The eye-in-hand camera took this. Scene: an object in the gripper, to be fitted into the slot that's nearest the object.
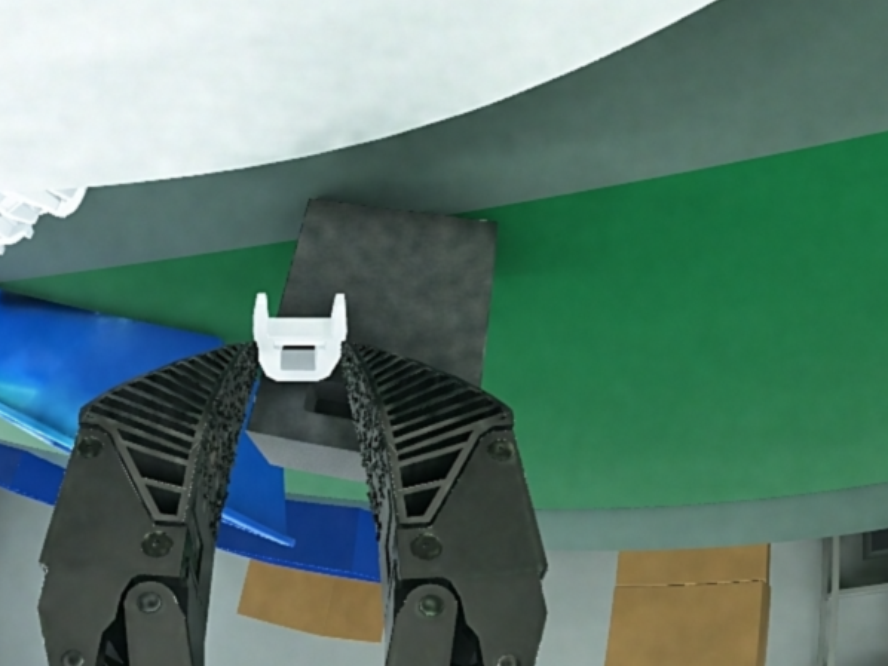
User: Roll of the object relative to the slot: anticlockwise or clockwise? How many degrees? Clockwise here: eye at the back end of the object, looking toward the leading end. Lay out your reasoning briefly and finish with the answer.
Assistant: Across its leading end, its midline runs from (270, 371) to (324, 371)
Matched to the slot, that would run from (271, 365) to (323, 377)
So it's rolled about 15° anticlockwise
Answer: 15° anticlockwise
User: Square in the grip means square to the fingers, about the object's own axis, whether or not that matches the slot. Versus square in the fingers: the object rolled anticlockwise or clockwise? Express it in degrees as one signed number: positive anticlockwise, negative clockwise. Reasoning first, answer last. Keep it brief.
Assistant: Across its leading end, its midline runs from (270, 371) to (324, 371)
Square in the fingers, that would run from (270, 370) to (324, 372)
So it's rolled about 2° anticlockwise
Answer: 2
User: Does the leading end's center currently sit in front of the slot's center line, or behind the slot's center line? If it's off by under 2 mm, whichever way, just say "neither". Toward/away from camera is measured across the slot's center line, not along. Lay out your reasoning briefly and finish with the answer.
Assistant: Leading end at (297, 371), slot at (352, 402)
Gap along the axis ≈ 1.8 mm
Pushed straight in, it lands at (298, 373)
Its miss has a component of 41.8 px away from the viewer
Scale that way ≈ 3.44 px/mm
Offset = 41.8 / 3.44 = 12.2 mm
Answer: behind
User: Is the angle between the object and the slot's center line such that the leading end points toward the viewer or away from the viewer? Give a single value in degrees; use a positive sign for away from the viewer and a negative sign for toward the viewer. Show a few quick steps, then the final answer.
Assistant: If it were straight, the object would be seen about 22° from end-on
It's seen about 33° from end-on
Its back end leans 33 - 22 = 11° away from the viewer, so its leading end points toward the viewer
Answer: -11
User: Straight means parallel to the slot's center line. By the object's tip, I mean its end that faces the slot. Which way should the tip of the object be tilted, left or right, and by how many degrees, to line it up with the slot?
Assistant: Right, 12 degrees
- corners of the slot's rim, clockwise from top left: (310, 377), (402, 392), (396, 426), (302, 410)
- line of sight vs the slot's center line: 18°
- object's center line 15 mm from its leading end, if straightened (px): (289, 351)
